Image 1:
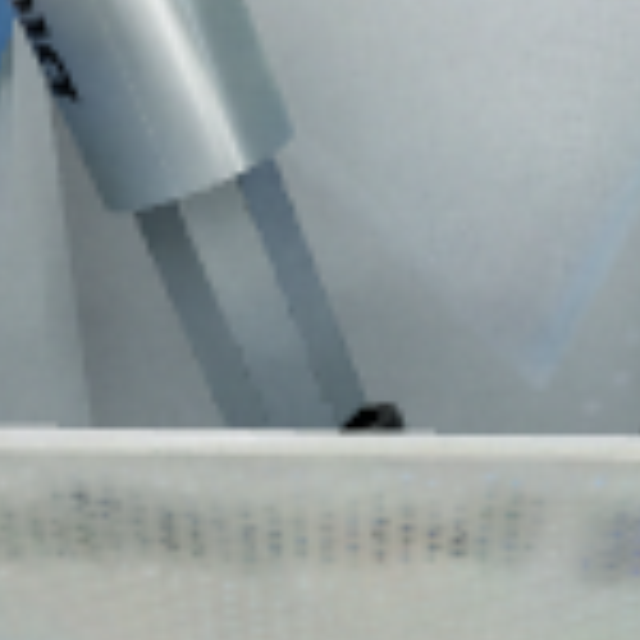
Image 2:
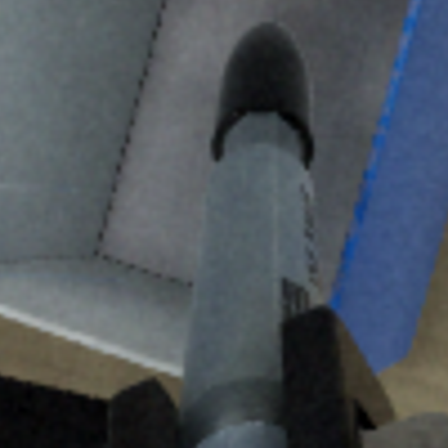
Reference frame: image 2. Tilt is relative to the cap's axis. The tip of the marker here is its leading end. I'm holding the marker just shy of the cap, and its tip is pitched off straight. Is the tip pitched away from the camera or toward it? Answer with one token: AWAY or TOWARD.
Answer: AWAY

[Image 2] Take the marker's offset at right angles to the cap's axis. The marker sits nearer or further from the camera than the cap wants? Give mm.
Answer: Nearer, 2.7 mm.

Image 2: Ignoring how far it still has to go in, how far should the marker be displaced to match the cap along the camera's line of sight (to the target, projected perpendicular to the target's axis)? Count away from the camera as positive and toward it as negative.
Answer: +2.7 mm
